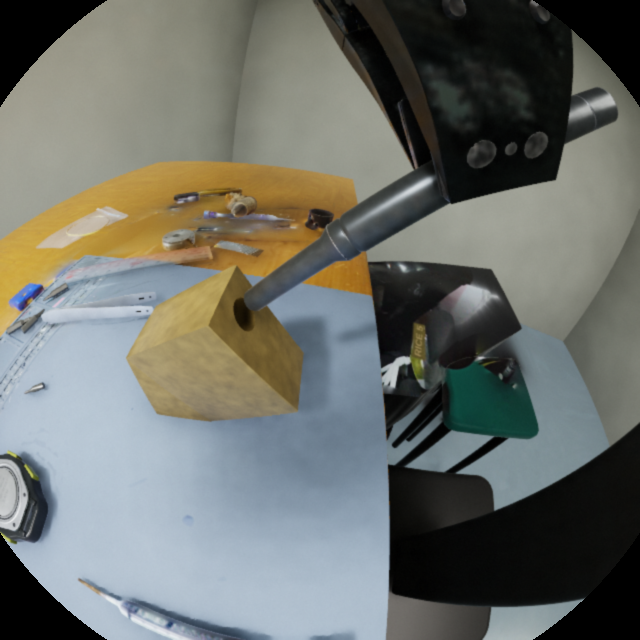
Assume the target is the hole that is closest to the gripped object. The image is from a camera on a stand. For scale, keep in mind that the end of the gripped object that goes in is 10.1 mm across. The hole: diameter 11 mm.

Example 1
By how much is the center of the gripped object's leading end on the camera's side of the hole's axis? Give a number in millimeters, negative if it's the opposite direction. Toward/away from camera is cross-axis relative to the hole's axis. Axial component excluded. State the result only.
3.1
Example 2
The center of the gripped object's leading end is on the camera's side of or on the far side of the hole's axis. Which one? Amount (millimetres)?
Camera's side, 3.1 mm
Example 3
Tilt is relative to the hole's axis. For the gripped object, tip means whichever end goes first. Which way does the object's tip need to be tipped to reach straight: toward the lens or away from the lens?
Toward the lens, by 7°.
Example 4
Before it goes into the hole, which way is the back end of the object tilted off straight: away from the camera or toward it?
The back end is tilted 7° toward the camera.
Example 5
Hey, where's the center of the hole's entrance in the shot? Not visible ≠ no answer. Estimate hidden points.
x=244, y=314
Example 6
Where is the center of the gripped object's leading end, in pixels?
x=250, y=302
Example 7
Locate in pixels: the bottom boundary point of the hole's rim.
x=250, y=331
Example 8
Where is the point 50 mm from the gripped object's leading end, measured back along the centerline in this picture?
x=408, y=200
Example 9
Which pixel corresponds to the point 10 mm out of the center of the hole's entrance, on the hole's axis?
x=271, y=304
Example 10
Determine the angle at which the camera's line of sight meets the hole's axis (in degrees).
56°
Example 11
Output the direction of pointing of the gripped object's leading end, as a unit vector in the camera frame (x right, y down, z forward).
[-0.78, 0.42, 0.45]
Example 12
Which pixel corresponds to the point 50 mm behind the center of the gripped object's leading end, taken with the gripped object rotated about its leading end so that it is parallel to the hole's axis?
x=426, y=243
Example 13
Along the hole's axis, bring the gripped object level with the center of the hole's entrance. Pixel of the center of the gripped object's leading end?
x=236, y=307
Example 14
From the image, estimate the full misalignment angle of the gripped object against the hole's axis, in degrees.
14°
